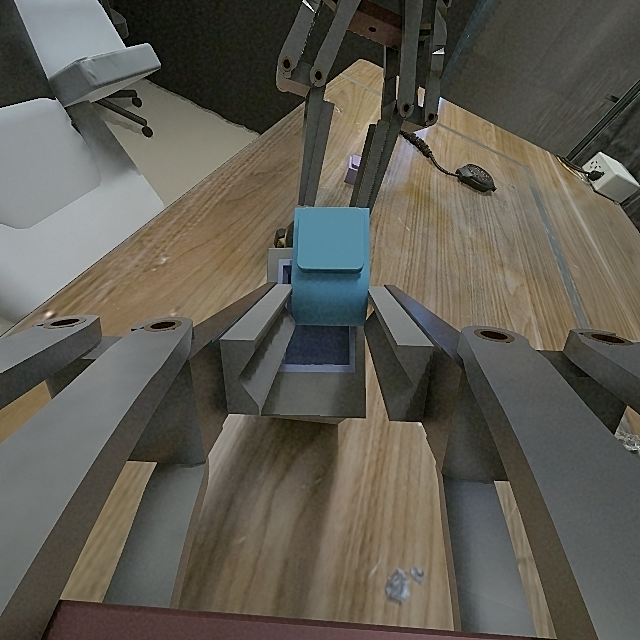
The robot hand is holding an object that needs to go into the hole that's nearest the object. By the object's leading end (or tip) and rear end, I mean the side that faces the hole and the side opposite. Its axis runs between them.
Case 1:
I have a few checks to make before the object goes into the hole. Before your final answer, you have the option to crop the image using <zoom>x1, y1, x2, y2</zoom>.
<zoom>170, 160, 450, 440</zoom>
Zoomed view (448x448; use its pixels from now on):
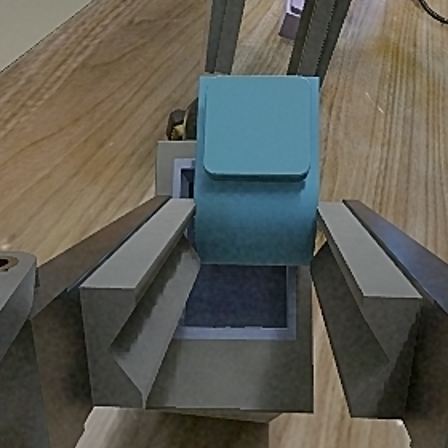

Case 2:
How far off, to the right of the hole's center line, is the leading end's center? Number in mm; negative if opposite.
+8

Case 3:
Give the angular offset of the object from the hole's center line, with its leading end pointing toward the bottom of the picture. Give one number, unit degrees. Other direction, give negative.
+1

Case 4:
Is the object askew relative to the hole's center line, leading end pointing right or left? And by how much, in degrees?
left, 1 degree

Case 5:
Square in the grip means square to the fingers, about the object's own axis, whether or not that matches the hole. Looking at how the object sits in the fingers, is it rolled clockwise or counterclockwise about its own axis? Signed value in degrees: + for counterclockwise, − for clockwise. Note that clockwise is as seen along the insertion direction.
0

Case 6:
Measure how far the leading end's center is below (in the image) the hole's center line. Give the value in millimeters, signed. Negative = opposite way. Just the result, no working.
-17

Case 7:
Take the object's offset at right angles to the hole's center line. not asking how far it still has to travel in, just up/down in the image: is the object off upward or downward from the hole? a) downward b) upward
b

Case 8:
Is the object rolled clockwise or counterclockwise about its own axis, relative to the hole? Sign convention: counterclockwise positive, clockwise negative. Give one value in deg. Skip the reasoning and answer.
-1
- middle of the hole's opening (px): (232, 245)
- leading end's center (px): (257, 186)
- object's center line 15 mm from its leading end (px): (256, 167)
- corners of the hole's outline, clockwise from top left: (180, 168), (287, 167), (288, 328), (175, 327)

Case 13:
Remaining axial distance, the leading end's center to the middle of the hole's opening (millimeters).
Can't tell exactly from nearly end-on: probably 3 to 17 mm. A look from the side would help.
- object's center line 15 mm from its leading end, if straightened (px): (255, 168)
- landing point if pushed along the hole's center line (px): (257, 191)
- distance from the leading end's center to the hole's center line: 19 mm
